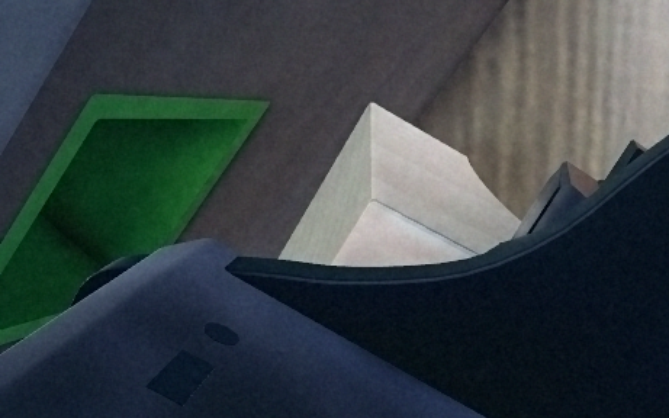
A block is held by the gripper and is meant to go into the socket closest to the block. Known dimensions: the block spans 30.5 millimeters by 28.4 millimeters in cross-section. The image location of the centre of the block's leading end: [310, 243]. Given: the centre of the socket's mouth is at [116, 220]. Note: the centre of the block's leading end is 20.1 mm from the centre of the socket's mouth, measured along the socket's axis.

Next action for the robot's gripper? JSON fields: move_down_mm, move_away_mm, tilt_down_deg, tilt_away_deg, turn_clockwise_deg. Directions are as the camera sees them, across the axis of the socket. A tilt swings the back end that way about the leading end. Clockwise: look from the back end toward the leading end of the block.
{"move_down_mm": 13.3, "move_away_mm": 3.5, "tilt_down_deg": 17, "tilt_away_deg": -24, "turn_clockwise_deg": 5}

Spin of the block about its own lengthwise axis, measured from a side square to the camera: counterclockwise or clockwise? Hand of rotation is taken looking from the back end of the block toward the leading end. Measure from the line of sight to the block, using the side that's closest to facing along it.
Counterclockwise

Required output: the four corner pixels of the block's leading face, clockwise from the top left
[370, 100], [373, 195], [245, 402], [265, 278]

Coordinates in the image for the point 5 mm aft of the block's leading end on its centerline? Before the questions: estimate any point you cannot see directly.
[347, 261]

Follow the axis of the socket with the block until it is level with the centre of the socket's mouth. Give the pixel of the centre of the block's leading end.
[185, 134]

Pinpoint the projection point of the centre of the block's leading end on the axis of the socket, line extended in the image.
[241, 327]

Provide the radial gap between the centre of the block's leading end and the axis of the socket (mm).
13.8
